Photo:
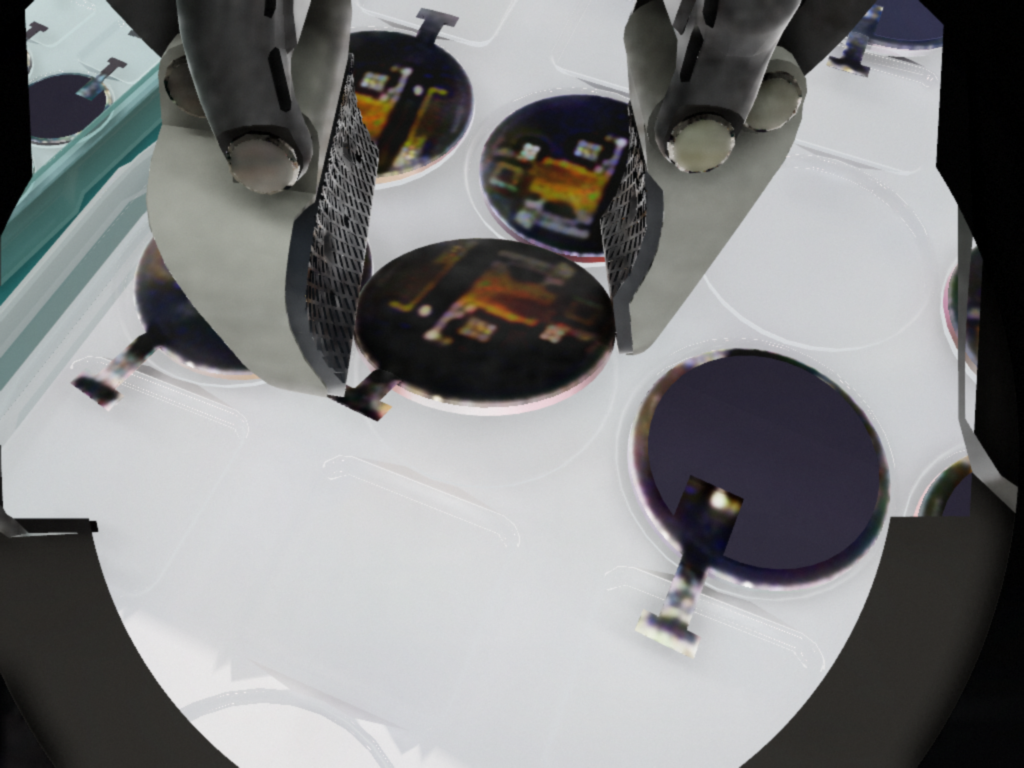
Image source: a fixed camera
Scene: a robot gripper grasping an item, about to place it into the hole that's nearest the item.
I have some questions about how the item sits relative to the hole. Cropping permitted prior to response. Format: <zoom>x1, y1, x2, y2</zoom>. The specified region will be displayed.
<zoom>280, 30, 810, 560</zoom>
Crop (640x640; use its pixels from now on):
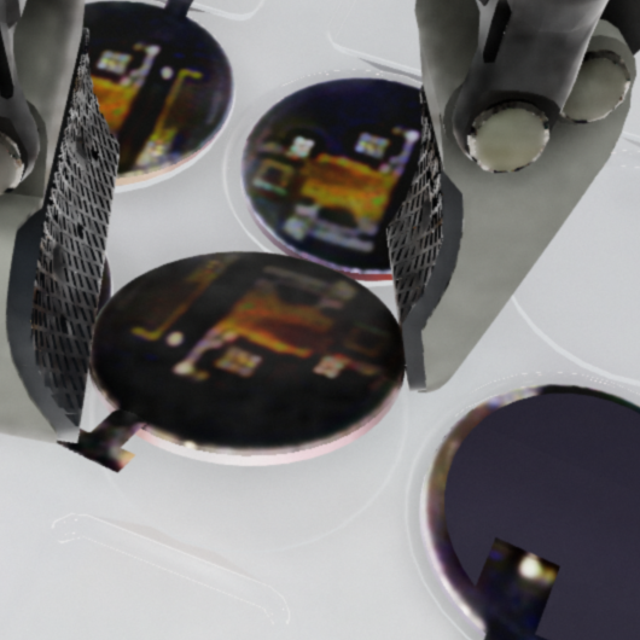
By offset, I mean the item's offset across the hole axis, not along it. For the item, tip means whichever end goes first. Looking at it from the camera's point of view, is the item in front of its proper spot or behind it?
behind
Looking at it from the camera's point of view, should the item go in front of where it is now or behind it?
front
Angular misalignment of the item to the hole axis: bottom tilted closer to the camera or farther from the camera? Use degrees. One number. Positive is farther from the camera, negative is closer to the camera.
-18
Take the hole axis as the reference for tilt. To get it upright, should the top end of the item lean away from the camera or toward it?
toward
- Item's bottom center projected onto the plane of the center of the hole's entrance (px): (247, 387)
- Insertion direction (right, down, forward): [-0.03, 0.47, 0.88]
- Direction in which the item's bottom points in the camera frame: [-0.04, 0.72, 0.69]
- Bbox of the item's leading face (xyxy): [89, 266, 404, 469]
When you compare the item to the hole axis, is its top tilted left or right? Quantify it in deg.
1° right
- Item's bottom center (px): (247, 355)
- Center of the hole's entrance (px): (248, 404)
